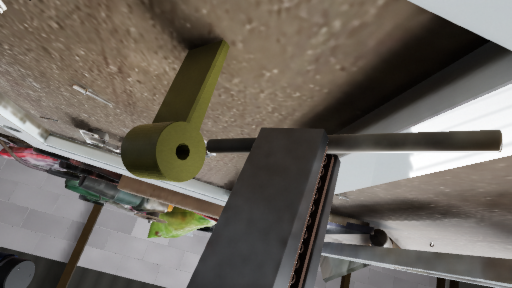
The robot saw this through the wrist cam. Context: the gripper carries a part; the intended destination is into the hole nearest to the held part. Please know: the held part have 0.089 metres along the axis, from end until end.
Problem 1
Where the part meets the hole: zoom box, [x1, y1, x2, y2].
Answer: [150, 110, 270, 230]
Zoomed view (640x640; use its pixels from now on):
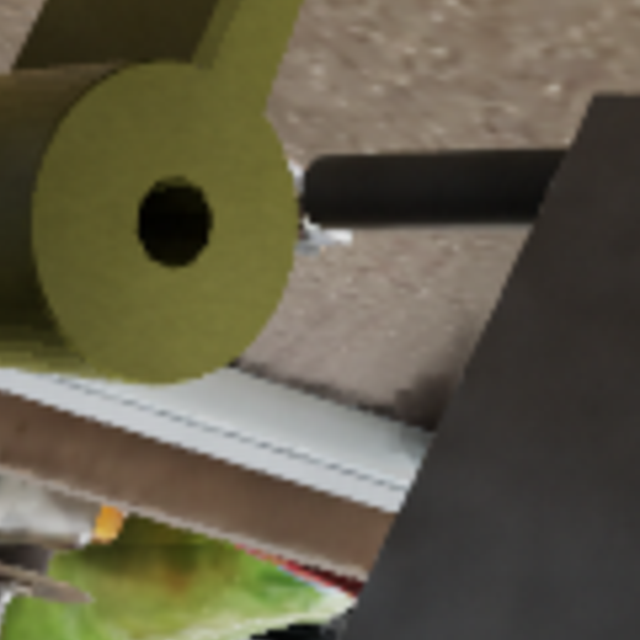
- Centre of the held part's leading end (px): (322, 192)
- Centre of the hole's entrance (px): (175, 222)
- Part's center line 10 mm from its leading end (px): (431, 190)
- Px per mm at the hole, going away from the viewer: 10.5
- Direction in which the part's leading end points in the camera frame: [-0.85, 0.02, 0.52]
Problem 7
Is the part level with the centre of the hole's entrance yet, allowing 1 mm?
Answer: No
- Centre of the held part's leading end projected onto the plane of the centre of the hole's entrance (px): (201, 193)
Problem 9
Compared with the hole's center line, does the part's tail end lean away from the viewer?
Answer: Yes
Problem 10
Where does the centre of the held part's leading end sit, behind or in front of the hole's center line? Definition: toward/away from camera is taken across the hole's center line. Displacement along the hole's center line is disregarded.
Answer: Behind
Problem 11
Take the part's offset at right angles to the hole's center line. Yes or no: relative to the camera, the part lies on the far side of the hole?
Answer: Yes
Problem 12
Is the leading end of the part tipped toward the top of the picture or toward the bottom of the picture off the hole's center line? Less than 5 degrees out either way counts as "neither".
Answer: neither
